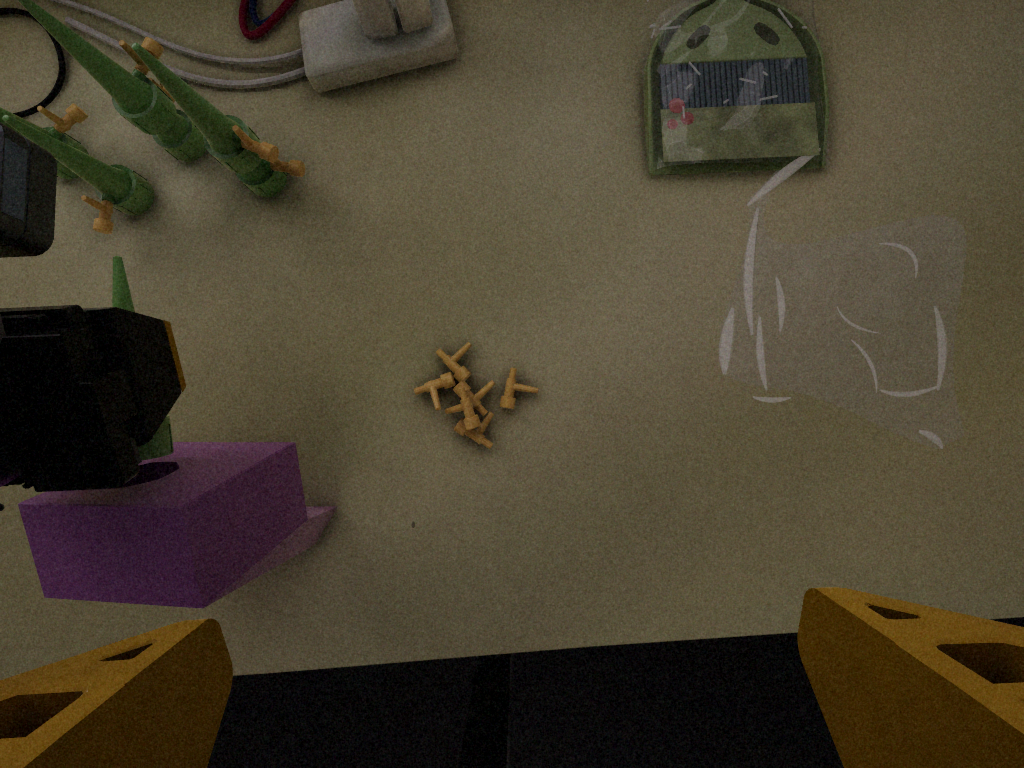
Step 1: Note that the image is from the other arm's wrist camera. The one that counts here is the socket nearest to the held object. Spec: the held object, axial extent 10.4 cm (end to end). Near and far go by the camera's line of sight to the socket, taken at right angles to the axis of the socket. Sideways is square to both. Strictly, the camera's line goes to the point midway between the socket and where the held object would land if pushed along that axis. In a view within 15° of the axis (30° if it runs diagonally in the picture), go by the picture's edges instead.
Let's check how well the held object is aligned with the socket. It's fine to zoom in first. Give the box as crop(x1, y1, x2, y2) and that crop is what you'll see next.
crop(20, 230, 310, 520)
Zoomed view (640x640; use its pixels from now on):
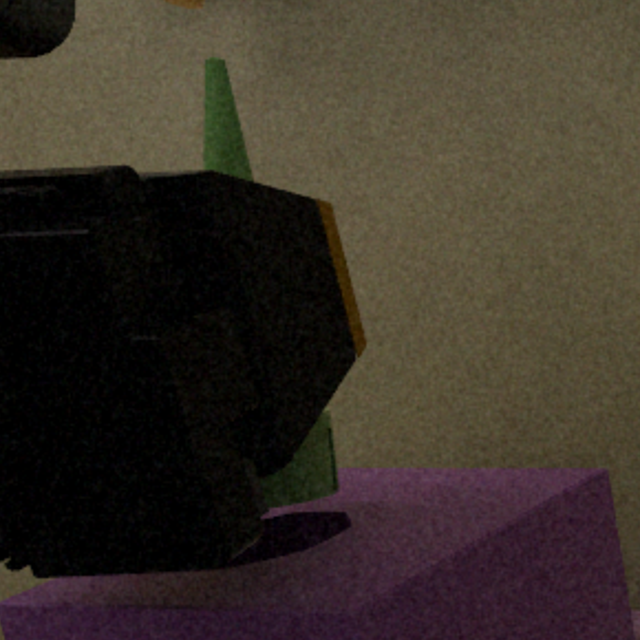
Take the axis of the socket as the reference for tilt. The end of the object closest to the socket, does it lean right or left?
It leans left.
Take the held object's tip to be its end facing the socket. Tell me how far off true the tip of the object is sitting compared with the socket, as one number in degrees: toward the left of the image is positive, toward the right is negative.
5°
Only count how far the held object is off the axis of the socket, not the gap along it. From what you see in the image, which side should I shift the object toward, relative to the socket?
The left
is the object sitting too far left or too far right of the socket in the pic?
too far right
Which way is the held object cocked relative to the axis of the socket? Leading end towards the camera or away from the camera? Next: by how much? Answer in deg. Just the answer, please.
Towards, 6°
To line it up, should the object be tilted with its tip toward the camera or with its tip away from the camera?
Tilt it 6° with its tip away from the camera.
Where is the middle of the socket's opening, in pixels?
[264, 538]
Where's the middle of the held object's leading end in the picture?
[266, 500]
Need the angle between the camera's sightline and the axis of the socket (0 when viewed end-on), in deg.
74°
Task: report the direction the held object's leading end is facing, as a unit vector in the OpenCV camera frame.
[0.06, 1.00, 0.07]
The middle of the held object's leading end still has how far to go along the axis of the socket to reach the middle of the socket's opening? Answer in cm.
0.9 cm
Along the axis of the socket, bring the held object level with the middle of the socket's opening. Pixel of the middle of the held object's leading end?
[273, 534]
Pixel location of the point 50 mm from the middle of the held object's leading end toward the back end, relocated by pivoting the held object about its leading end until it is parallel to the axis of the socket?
[218, 293]
